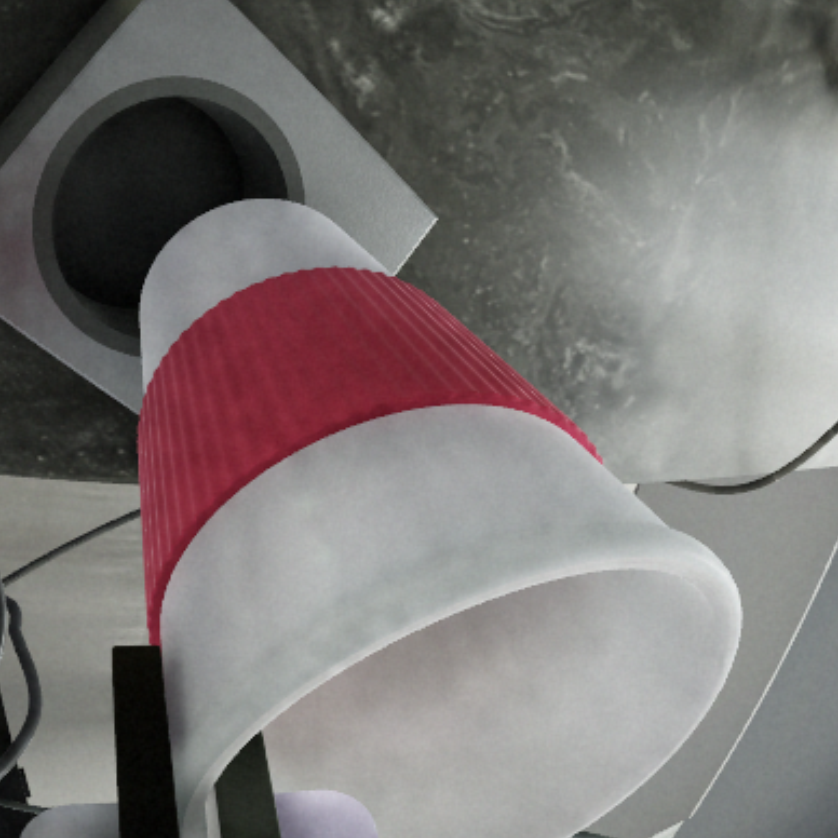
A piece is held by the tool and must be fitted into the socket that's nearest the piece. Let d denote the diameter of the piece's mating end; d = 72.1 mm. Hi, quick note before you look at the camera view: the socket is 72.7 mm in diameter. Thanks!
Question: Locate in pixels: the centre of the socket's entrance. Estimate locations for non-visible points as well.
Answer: [176, 221]
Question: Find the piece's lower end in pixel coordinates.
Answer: [254, 307]
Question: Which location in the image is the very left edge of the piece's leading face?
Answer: [139, 310]
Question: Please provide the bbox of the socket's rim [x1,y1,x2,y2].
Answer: [53, 96, 288, 340]
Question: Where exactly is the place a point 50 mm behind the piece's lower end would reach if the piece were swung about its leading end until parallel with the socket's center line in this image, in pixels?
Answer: [337, 364]
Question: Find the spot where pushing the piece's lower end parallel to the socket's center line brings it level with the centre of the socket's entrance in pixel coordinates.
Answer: [240, 297]
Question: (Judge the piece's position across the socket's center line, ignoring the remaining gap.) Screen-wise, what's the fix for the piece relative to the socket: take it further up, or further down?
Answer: Take it further up on the screen.
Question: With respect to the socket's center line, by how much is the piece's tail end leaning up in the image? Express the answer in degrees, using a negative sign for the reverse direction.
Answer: -8
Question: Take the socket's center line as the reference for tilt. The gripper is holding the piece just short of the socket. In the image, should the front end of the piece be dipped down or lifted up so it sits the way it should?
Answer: down
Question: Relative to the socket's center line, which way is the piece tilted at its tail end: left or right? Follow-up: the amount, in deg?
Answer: left, 11°
